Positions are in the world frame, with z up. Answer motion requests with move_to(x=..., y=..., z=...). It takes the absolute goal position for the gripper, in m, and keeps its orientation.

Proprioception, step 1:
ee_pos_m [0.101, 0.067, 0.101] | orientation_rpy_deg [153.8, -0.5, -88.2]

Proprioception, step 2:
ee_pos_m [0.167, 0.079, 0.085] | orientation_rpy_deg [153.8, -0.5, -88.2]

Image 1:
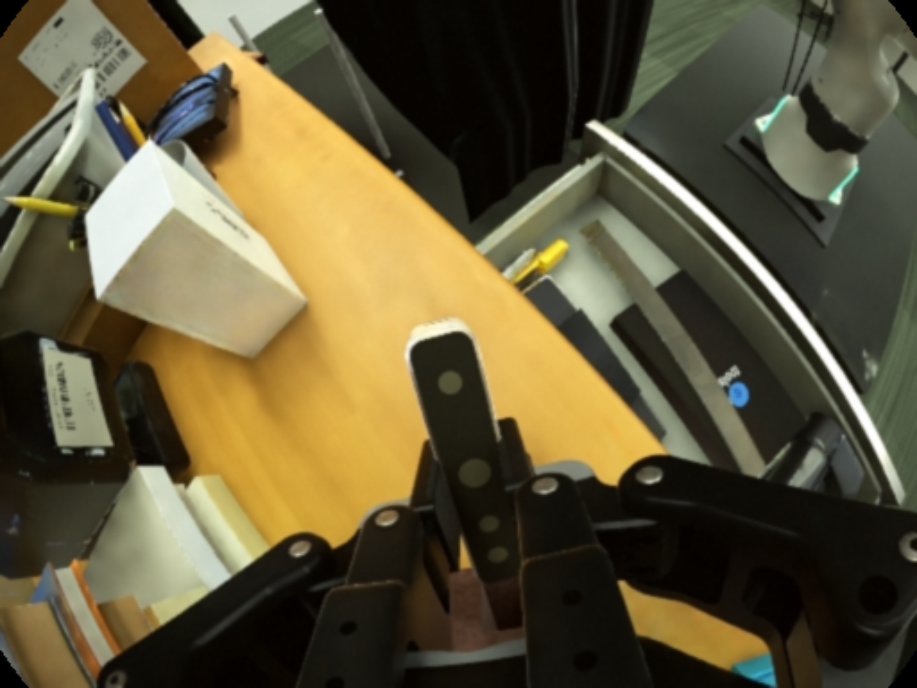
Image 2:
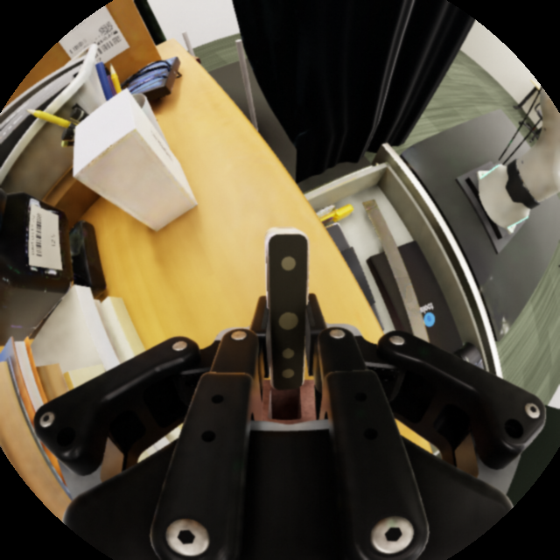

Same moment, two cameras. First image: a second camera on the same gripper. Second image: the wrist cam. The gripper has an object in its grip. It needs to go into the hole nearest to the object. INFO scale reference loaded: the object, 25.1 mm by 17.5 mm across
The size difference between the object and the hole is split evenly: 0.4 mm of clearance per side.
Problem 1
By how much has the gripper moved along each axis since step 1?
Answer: [0.066, 0.012, -0.016]

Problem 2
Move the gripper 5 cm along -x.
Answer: move_to(x=0.117, y=0.079, z=0.085)
